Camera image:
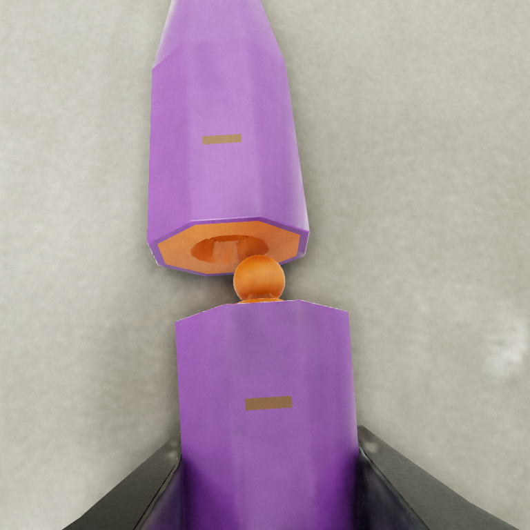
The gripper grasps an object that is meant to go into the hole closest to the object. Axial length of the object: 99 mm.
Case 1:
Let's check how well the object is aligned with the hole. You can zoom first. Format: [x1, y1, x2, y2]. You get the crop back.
[160, 190, 410, 440]
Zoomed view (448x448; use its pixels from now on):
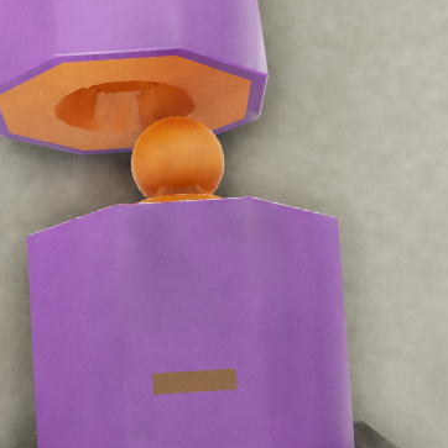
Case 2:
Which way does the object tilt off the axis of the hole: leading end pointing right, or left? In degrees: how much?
1 deg right
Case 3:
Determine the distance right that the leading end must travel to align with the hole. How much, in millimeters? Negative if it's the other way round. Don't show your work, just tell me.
-5.8
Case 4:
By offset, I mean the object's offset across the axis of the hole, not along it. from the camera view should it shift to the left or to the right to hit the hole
to the left
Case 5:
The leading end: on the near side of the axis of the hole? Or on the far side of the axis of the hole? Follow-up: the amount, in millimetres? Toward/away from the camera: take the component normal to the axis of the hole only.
2.3 mm to the near side
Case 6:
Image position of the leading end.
(175, 119)
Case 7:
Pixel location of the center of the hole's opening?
(125, 106)
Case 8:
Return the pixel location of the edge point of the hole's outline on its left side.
(57, 111)
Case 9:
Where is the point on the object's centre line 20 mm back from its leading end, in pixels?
(185, 284)
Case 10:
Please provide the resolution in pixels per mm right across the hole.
8.2
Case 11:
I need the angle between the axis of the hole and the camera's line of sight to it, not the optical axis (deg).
70
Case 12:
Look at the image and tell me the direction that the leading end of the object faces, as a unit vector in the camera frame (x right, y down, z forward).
[-0.06, -0.94, 0.33]
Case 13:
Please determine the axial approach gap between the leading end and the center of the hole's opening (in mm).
2.9
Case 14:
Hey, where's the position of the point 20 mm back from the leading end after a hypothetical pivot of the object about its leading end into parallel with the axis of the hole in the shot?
(187, 284)
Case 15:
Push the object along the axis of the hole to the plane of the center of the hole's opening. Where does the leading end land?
(173, 97)
